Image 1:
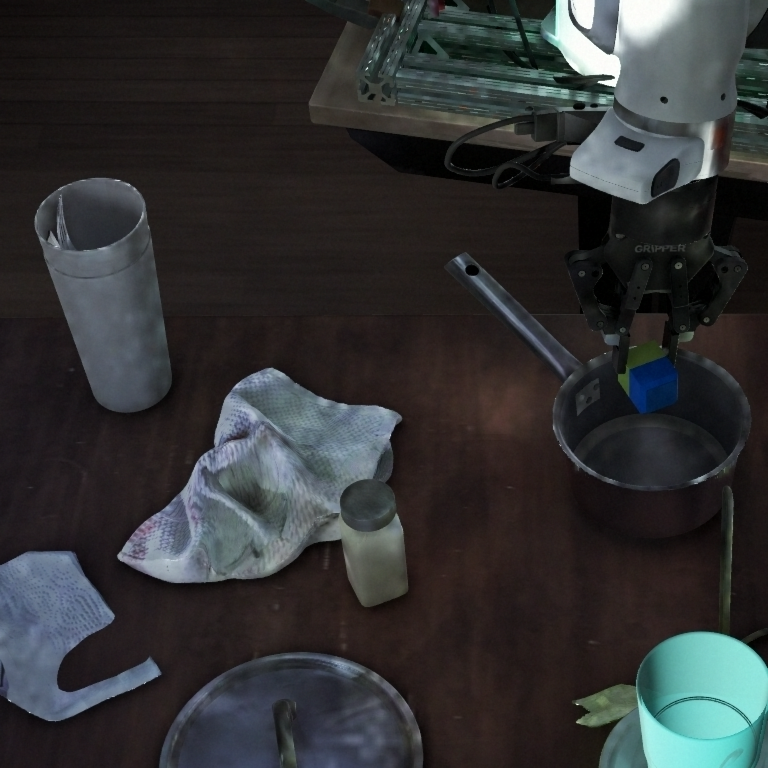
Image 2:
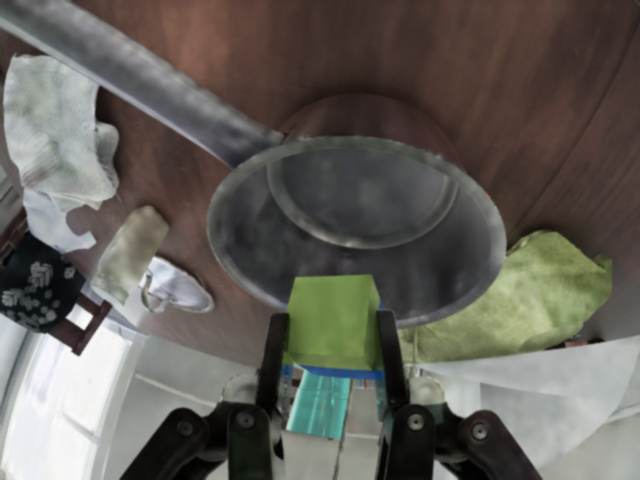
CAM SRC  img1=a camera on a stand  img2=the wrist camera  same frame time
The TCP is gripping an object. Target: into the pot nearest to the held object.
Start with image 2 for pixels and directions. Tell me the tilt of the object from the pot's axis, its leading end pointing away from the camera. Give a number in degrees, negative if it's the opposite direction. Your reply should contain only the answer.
-1
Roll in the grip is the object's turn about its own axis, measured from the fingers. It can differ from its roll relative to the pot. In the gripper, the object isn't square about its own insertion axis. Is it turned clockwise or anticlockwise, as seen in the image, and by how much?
anticlockwise, 16°
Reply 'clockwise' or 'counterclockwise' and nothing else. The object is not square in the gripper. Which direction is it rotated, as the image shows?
counterclockwise
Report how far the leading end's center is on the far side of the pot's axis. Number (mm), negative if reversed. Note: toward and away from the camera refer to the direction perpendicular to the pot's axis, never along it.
-8.2
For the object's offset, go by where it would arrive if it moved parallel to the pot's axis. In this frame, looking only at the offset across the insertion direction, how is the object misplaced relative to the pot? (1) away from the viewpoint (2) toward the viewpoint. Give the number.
2
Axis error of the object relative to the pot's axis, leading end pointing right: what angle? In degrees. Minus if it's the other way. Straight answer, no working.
1
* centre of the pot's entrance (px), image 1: [651, 415]
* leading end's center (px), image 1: [648, 391]
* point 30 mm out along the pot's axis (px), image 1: [651, 389]
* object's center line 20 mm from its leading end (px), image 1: [648, 373]
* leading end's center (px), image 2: [345, 299]
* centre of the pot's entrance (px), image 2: [351, 274]
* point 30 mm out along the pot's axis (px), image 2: [344, 328]
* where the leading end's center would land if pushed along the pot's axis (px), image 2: [349, 264]
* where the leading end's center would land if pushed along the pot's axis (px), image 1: [647, 408]
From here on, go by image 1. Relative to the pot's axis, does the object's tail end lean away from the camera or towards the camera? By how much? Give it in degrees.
towards, 1°
